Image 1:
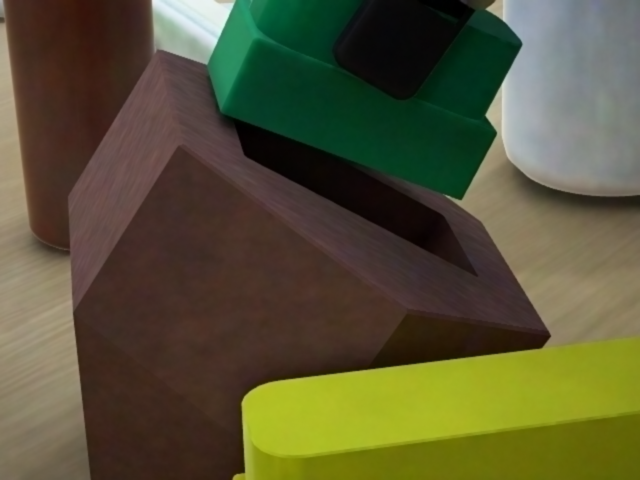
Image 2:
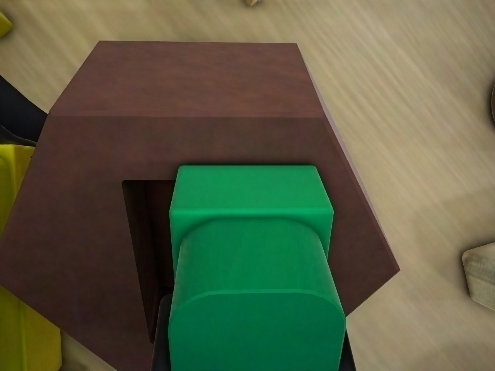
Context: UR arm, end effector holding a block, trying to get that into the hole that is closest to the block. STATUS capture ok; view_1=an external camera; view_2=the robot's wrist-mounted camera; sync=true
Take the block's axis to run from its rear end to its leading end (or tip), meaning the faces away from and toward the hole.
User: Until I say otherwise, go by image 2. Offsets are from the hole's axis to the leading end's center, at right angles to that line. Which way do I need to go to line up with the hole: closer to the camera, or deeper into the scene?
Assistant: Deeper into the scene.
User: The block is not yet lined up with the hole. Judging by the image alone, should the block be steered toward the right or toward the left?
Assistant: Toward the left
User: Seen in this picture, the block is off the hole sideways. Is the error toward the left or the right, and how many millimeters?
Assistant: Toward the right, 12.6 mm
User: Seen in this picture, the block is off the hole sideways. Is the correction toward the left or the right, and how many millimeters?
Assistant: Toward the left, 12.6 mm
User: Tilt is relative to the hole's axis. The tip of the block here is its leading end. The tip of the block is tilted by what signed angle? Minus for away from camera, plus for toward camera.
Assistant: -8°
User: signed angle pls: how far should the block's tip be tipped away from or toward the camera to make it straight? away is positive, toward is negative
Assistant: -8°
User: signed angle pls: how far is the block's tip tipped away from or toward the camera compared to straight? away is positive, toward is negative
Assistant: +8°
